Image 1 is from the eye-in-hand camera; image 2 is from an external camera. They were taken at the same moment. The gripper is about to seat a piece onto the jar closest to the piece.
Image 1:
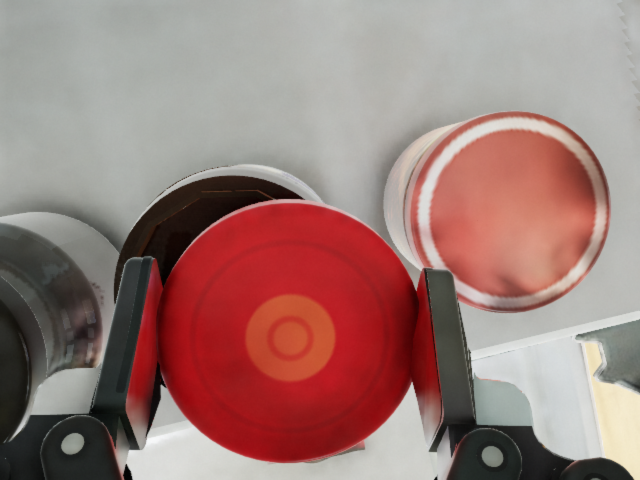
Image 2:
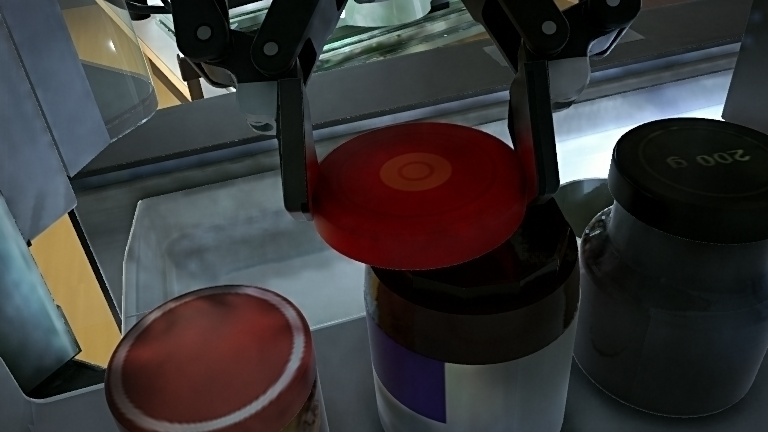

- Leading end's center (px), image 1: (289, 326)
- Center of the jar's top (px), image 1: (231, 300)
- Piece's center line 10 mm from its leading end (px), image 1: (290, 337)
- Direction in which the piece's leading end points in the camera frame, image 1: [-0.06, -0.13, 0.99]
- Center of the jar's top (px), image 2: (470, 222)
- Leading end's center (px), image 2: (417, 201)
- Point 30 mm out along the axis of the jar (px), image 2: (471, 134)
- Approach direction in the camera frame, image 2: [0.06, 0.80, 0.60]
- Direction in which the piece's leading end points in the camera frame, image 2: [0.09, 0.81, 0.58]
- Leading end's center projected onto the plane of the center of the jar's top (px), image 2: (418, 215)
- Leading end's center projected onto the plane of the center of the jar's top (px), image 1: (289, 321)

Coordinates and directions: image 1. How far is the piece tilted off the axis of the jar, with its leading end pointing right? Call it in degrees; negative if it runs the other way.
-1

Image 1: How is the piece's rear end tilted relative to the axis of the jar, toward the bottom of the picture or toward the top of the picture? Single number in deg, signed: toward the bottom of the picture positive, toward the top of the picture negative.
1

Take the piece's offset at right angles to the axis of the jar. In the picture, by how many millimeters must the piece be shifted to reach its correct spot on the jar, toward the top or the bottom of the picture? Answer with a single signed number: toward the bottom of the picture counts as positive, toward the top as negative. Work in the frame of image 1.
-5.7 mm
